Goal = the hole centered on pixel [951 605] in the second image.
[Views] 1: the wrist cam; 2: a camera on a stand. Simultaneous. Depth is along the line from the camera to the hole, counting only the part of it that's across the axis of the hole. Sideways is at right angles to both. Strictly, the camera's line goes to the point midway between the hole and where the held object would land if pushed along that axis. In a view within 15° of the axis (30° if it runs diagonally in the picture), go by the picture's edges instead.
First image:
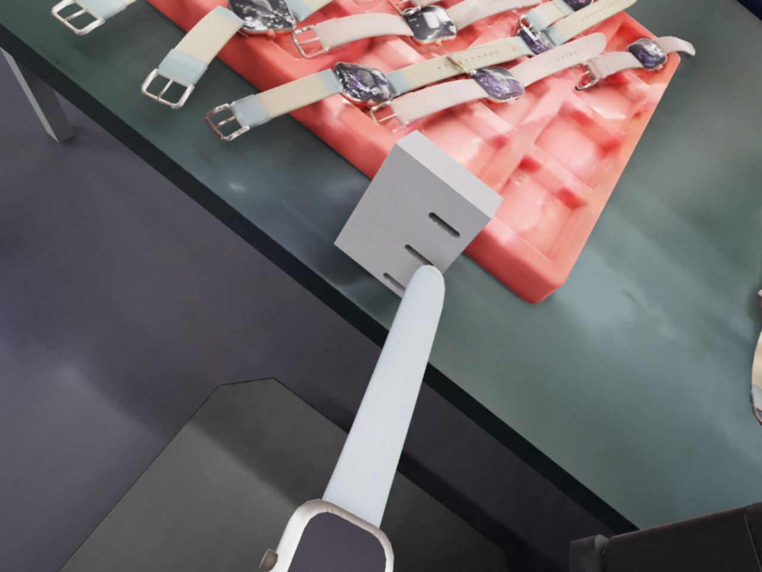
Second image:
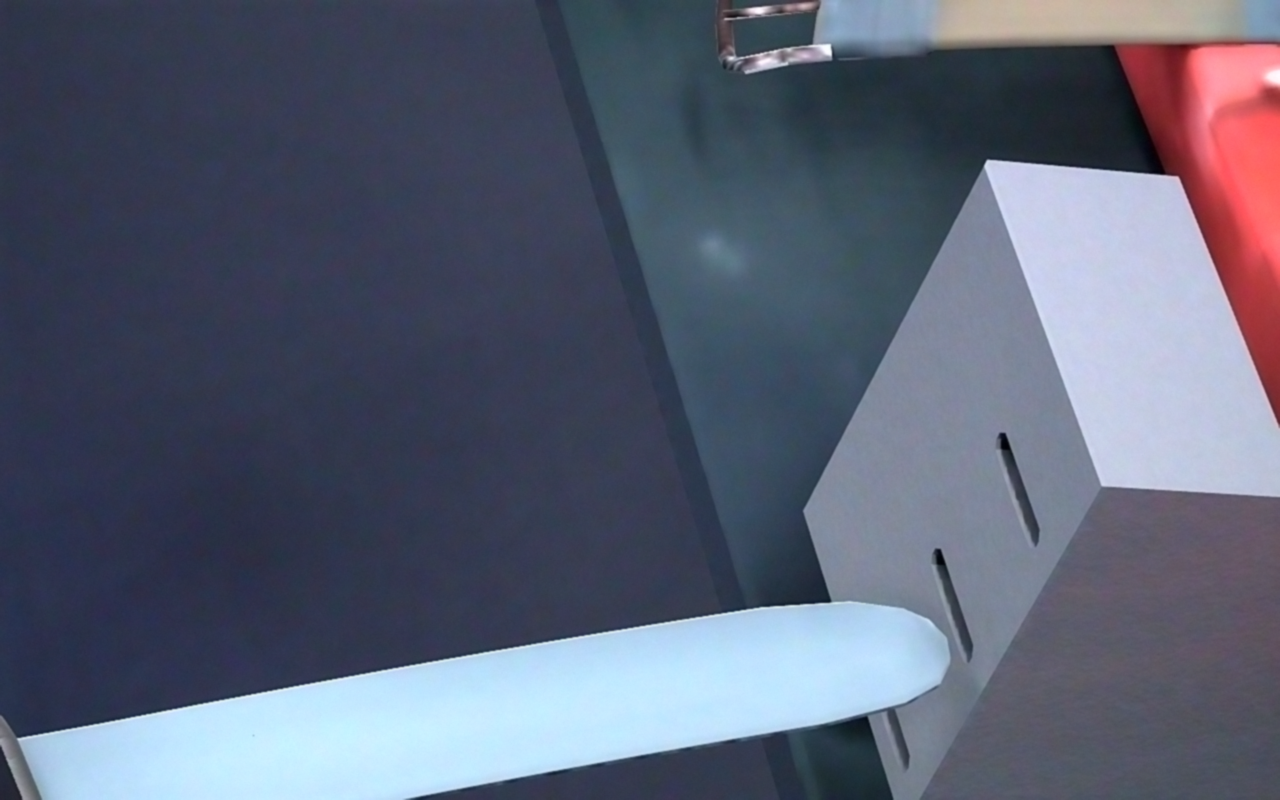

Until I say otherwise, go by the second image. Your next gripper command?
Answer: Swing the grasped object's rear end 10.6° toward the top of the picture and 4.0° further from the camera, pivoting on its leading end. Shift the grasped object 5.2 mm toward the top of the picture and 9.2 mm further from the camera. Then guide it straight in.
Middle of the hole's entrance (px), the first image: (419, 256)
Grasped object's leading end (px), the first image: (433, 268)
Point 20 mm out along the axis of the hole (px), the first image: (406, 273)
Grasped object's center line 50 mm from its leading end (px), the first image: (412, 334)
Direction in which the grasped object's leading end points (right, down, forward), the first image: [0.28, -0.62, 0.73]
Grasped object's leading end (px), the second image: (943, 643)
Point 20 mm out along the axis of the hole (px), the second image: (820, 599)
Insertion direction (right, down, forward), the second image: [0.92, 0.06, 0.38]
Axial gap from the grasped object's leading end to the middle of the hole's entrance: 5.5 mm
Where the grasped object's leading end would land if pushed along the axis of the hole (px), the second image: (979, 644)
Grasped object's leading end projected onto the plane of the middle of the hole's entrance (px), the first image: (436, 263)
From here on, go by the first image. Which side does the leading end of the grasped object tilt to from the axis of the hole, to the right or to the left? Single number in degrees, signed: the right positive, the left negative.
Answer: -10.3
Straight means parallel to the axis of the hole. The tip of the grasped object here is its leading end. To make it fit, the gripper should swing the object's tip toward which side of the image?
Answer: Right
